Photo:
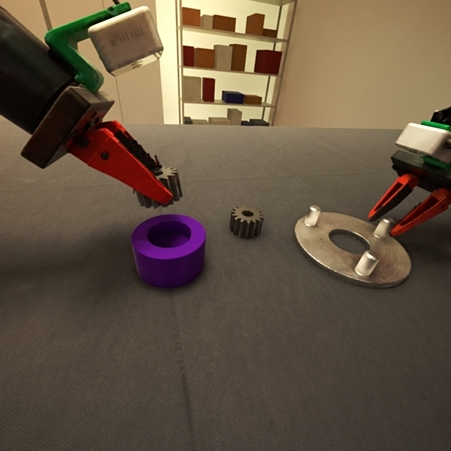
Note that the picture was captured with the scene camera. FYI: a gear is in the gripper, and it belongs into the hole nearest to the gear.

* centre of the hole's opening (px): (169, 233)
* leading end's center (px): (161, 198)
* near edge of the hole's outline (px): (171, 247)
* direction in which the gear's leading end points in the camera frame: [0.09, 0.85, 0.52]
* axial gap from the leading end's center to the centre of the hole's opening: 26.3 mm
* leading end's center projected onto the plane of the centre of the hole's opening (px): (163, 220)
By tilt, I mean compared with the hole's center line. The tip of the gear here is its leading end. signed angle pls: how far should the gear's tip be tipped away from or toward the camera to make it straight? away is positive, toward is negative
+6°
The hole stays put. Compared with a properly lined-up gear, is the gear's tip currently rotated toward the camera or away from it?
The tip is rotated 6° toward the camera.
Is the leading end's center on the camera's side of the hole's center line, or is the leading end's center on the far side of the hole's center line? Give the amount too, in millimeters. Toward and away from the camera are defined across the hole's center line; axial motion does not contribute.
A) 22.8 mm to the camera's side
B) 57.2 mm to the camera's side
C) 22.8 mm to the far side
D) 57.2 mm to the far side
C
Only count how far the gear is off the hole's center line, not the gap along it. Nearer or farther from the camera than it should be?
farther
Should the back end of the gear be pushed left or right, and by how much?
Right, 9°
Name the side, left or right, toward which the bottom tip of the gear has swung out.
right
